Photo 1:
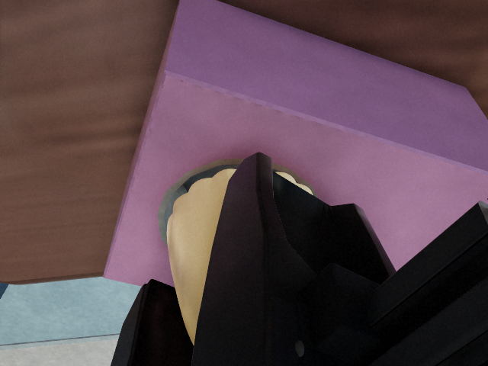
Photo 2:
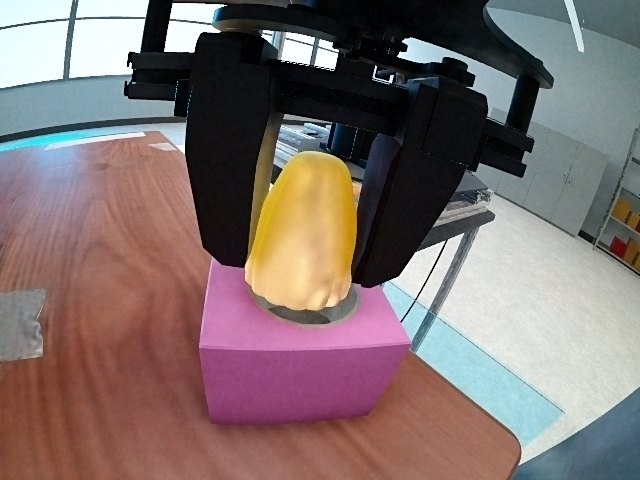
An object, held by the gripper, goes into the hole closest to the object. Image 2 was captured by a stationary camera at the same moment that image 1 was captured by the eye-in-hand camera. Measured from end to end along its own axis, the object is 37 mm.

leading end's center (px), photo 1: (244, 224)
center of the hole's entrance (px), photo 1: (241, 226)
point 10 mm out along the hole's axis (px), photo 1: (241, 260)
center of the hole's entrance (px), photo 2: (305, 286)
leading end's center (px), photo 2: (297, 279)
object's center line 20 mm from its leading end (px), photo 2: (310, 216)
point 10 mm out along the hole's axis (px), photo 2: (311, 258)
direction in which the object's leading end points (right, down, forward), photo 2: [-0.20, 0.90, 0.39]
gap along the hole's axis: 2.5 mm
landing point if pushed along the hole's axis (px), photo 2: (296, 286)
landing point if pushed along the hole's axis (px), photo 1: (244, 215)
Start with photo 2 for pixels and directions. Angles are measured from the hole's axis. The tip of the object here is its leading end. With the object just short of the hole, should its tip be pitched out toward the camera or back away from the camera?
Back away from the camera
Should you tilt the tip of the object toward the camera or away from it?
away
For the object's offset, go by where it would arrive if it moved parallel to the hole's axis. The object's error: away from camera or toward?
Toward the camera.
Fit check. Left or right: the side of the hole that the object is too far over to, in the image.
Left
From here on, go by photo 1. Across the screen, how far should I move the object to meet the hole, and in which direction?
0.7 mm to the left
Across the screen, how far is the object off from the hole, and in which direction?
0.7 mm to the right
